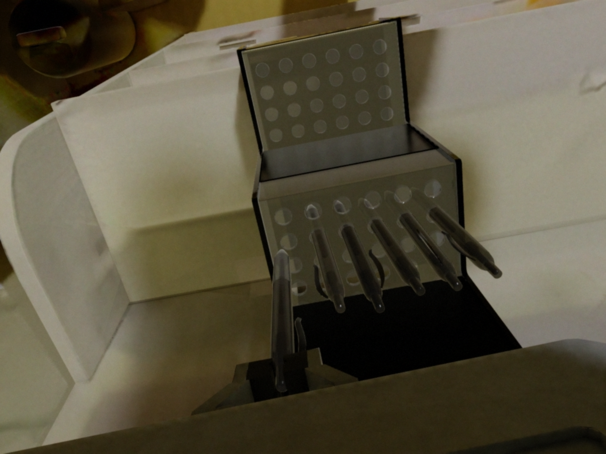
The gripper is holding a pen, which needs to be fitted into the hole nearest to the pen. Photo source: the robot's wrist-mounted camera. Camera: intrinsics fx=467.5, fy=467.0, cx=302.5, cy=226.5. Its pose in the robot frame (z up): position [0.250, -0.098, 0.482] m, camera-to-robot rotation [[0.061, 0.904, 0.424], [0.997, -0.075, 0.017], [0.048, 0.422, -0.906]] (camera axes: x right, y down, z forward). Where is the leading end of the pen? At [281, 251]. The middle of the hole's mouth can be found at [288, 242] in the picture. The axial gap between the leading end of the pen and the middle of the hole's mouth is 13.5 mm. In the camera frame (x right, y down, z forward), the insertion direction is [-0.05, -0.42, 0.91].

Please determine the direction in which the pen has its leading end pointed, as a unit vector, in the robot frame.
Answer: [0.12, 0.00, -0.99]
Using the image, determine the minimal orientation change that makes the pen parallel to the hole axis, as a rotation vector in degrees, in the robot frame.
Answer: [0, 7, 0]
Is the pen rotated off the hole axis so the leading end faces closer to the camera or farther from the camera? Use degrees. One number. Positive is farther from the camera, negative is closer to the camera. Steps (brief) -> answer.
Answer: If it were straight, the pen would be seen about 28° from end-on
It's seen about 21° from end-on
Its back end leans 28 - 21 = 7° closer to the camera, so its leading end points farther from the camera
Answer: 7
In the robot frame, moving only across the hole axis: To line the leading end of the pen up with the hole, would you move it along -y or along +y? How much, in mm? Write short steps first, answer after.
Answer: Move right ≈ 4.9 mm, along [0.05, 1.00, 0.00]
Move farther from the camera ≈ 0.4 mm, along [1.00, -0.05, 0.00]
y: 4.9 × 1.0 + 0.4 × -0.05 = 4.9 mm
Answer: +y, 4.9 mm
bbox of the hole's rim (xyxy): [280, 235, 296, 249]
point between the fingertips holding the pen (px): [282, 370]
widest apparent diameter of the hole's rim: 16 px
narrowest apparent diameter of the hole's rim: 14 px
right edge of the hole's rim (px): [296, 242]
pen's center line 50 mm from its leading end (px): [282, 283]
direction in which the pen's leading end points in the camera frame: [-0.04, -0.31, 0.95]
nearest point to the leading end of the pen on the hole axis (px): [289, 251]
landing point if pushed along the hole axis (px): [281, 242]
